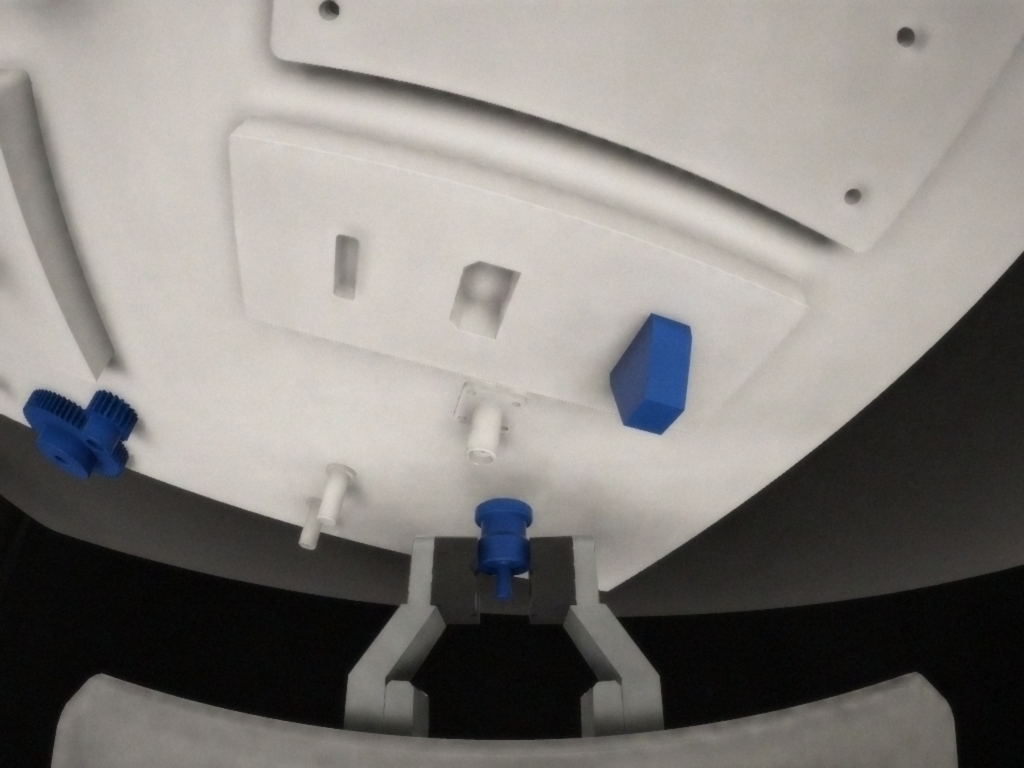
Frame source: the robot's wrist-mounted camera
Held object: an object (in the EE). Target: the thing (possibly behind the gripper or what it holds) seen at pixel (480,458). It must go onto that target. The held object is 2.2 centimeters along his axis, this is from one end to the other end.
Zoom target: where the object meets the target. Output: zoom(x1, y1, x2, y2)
zoom(420, 420, 650, 650)
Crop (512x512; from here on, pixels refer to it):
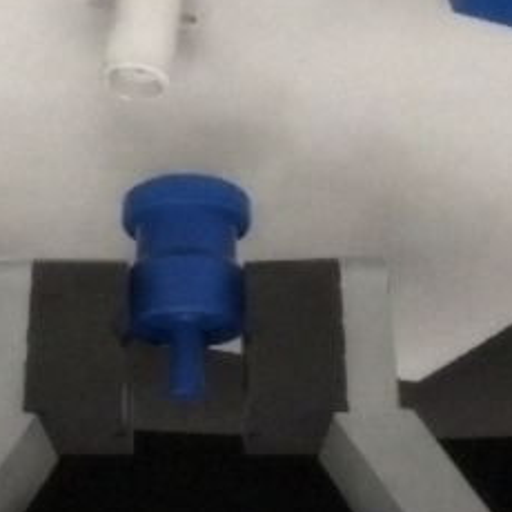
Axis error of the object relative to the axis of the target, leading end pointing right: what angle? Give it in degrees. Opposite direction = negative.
-6.3
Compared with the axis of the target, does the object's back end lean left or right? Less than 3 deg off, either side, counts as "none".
Right
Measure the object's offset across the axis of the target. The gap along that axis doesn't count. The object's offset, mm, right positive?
8 mm
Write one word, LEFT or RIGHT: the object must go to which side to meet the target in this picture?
LEFT
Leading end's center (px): (186, 200)
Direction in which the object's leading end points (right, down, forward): [0.00, -0.78, 0.62]
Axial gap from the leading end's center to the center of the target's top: 14 mm
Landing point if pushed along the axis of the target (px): (200, 91)
